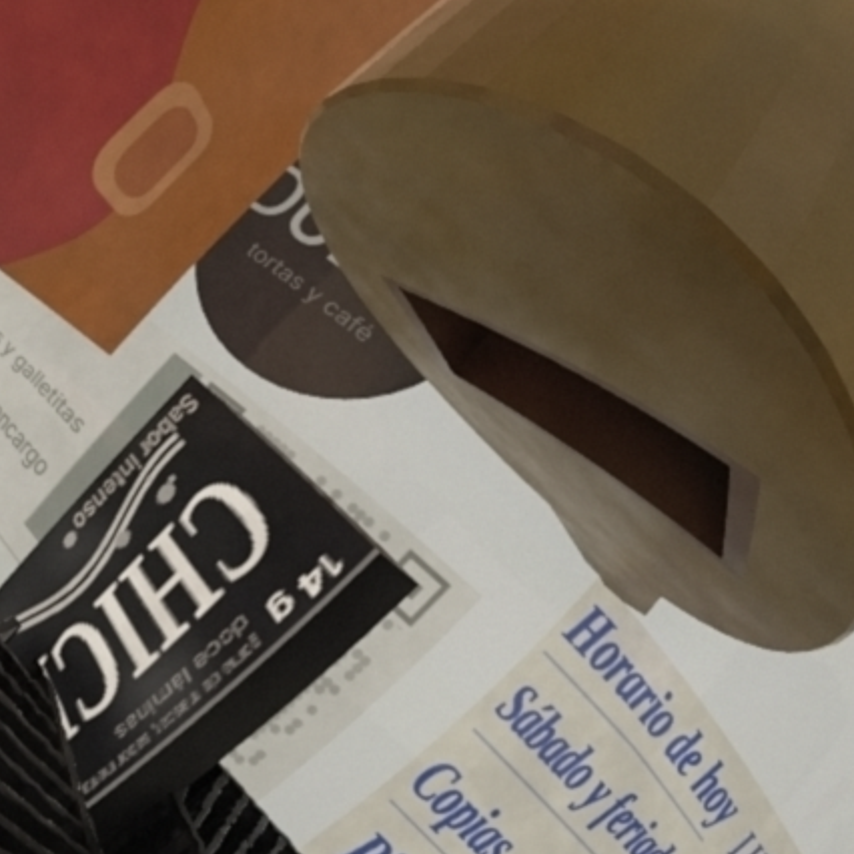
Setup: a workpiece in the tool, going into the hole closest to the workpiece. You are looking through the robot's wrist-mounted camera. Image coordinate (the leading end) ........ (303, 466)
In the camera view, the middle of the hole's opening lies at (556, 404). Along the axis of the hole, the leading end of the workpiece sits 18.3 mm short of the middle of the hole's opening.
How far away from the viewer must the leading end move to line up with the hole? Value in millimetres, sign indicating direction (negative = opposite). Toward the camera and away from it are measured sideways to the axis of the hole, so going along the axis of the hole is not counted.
-17.6
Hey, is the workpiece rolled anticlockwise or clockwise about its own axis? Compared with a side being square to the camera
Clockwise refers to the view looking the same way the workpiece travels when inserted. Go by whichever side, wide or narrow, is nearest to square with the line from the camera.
Anticlockwise
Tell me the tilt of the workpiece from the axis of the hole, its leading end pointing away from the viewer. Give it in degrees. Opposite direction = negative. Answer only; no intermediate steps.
1
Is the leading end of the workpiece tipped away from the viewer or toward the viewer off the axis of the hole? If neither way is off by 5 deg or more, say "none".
none
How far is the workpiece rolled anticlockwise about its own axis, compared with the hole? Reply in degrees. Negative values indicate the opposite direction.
-11
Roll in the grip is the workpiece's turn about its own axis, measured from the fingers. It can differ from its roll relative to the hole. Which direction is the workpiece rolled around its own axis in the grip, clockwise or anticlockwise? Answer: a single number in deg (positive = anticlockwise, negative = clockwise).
-13
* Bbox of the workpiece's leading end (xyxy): [199, 365, 419, 584]
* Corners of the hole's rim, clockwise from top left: (398, 286), (730, 466), (722, 559), (452, 373)
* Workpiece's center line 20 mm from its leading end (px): (175, 594)
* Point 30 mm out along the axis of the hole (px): (297, 670)
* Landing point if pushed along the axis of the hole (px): (417, 346)
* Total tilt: 1 deg
